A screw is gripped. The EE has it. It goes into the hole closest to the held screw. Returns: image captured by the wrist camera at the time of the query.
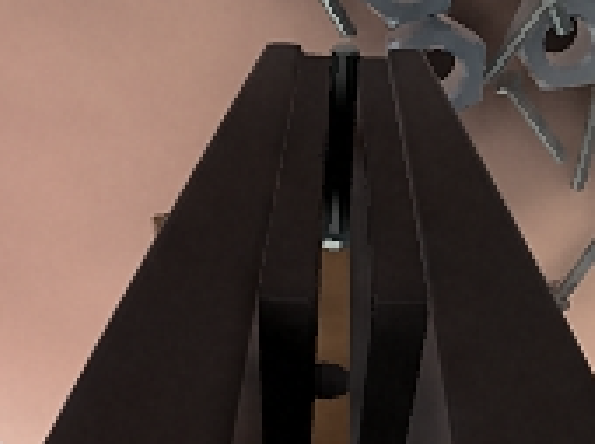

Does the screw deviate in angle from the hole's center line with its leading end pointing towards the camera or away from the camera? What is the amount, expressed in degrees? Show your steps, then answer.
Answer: Leading end at (335, 244)
20 mm back along its center line: (343, 88)
If it were straight, that would be at (342, 90)
The difference has a component of 1.5 px away from the camera
At about 3.34 px/mm, that's 1.5 / 3.34 = 0.4 mm
Its rear end leans asin(0.4 / 20) = 1° that way, so its leading end points towards the camera
=> towards, 1°
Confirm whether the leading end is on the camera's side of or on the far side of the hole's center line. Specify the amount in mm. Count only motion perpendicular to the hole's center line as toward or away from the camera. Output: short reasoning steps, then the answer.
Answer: Leading end at (335, 244), hole at (325, 380)
Gap along the axis ≈ 21.7 mm
Pushed straight in, it lands at (328, 369)
Its miss has a component of 10.5 px away from the camera
Scale that way ≈ 5.07 px/mm
Offset = 10.5 / 5.07 = 2.1 mm
=> far side, 2.1 mm
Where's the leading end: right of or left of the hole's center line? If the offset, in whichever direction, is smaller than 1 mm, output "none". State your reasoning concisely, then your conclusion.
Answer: Leading end at (335, 244), hole at (325, 380)
Gap along the axis ≈ 21.7 mm
Pushed straight in, it lands at (328, 369)
Its miss has a component of 2.4 px right
Scale that way ≈ 7.32 px/mm
Offset = 2.4 / 7.32 = 0.3 mm
=> none
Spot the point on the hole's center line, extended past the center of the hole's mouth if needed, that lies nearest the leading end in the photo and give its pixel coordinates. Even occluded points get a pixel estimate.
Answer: (332, 254)
